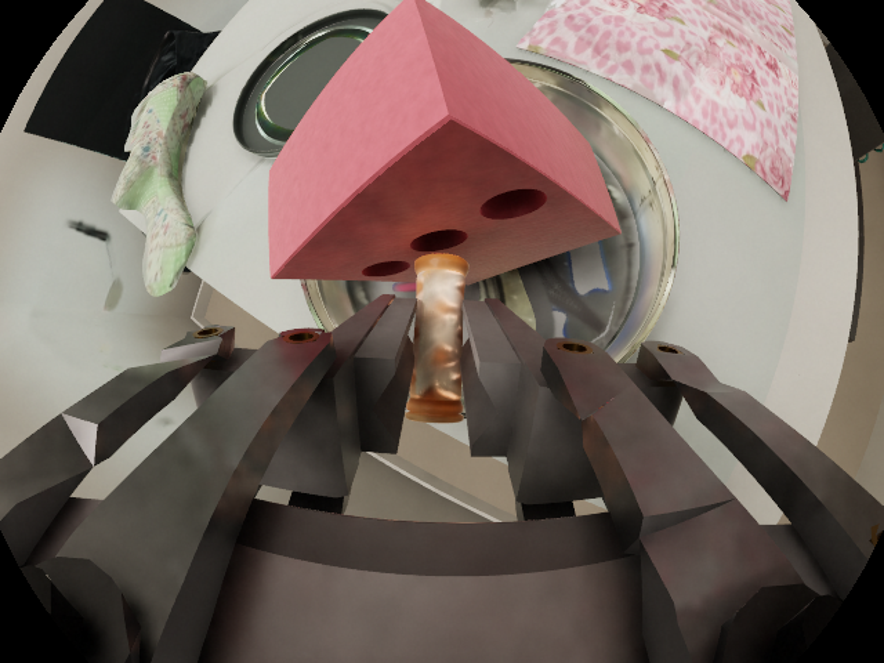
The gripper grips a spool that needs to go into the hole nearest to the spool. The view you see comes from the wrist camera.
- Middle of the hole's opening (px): [438, 241]
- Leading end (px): [441, 262]
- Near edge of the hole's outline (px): [437, 230]
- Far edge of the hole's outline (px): [440, 250]
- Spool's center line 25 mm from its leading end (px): [438, 331]
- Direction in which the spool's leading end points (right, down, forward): [0.05, -0.99, 0.15]
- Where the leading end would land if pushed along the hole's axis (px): [438, 247]

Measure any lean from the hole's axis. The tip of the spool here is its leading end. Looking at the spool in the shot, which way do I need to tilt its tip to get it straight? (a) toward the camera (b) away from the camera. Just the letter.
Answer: a

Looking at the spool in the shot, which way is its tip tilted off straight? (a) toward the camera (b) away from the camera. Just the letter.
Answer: b

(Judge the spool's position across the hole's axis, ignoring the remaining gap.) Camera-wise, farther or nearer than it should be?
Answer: Farther

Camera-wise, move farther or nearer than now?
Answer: Nearer
